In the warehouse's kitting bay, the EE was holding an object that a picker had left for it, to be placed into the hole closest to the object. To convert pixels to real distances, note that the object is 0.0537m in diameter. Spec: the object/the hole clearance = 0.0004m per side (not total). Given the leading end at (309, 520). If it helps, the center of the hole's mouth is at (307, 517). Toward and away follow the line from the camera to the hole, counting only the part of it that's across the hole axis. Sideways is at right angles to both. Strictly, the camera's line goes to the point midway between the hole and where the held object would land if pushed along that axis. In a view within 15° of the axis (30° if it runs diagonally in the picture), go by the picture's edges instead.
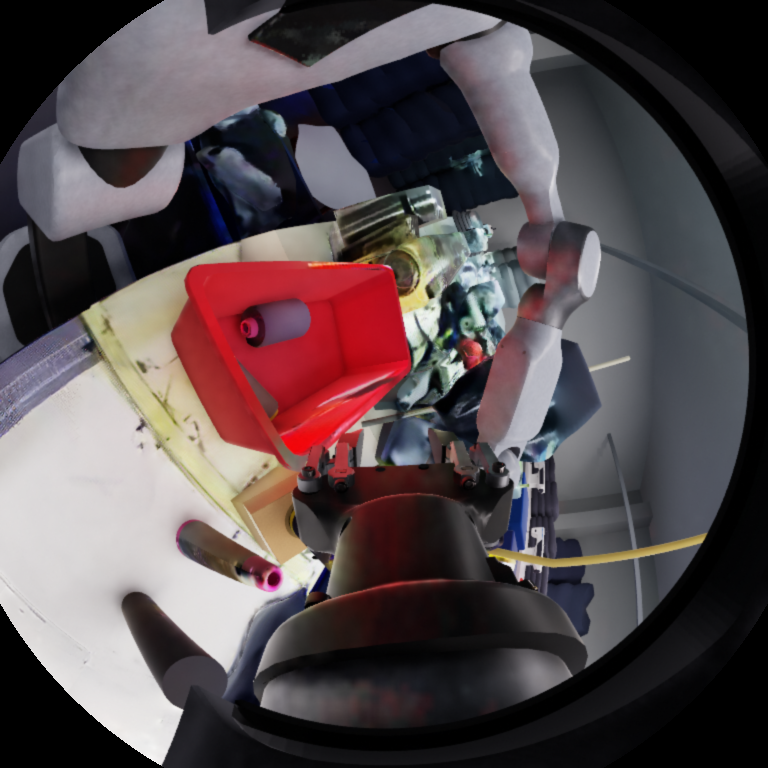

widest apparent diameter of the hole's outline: 39 px
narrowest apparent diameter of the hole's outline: 32 px
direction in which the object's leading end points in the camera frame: [-0.56, 0.02, 0.82]
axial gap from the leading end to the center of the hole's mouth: 7 mm
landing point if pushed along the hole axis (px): (306, 517)
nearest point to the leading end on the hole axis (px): (309, 519)

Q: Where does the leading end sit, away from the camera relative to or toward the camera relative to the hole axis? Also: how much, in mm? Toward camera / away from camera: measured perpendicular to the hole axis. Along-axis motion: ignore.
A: 0 mm

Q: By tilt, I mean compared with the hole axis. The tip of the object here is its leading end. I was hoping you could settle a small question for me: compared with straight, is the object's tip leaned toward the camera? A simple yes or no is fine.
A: No

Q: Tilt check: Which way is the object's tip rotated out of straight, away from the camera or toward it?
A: The tip is rotated 9.6° away from the camera.
